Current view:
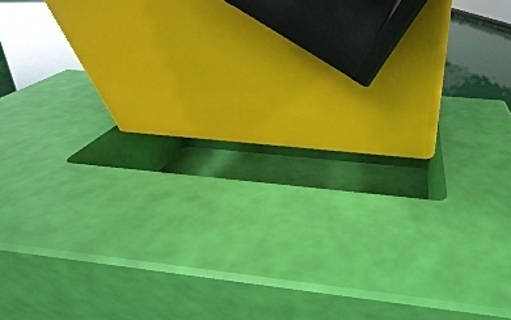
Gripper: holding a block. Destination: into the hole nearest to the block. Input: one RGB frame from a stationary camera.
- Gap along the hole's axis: 4.4 mm

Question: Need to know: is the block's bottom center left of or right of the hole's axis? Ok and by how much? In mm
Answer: 3.2 mm right

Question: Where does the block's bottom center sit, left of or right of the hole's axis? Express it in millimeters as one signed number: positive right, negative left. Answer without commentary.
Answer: 3.2
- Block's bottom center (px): (288, 100)
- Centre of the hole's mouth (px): (275, 131)

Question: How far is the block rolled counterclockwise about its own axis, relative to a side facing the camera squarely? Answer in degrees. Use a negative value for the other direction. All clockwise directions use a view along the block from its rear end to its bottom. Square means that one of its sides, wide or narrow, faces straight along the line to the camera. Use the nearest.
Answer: -25

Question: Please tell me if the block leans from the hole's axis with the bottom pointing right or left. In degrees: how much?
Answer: 6 deg right

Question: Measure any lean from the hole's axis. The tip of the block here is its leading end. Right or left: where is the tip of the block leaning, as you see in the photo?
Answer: right

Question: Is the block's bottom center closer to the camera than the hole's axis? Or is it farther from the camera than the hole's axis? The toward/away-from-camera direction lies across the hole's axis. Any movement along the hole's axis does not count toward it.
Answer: Farther

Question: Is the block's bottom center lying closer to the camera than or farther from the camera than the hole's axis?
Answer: Farther
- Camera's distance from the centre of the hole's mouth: 8.0 cm
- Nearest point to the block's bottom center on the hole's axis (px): (273, 112)
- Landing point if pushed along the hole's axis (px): (289, 119)

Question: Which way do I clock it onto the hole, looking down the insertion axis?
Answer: Counterclockwise

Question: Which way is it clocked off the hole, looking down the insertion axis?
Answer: Clockwise
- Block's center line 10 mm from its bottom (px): (279, 56)
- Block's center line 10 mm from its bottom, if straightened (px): (284, 53)

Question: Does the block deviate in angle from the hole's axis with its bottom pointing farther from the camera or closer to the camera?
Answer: Farther

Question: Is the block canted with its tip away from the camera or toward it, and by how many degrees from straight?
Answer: Tip away from the camera, 7°
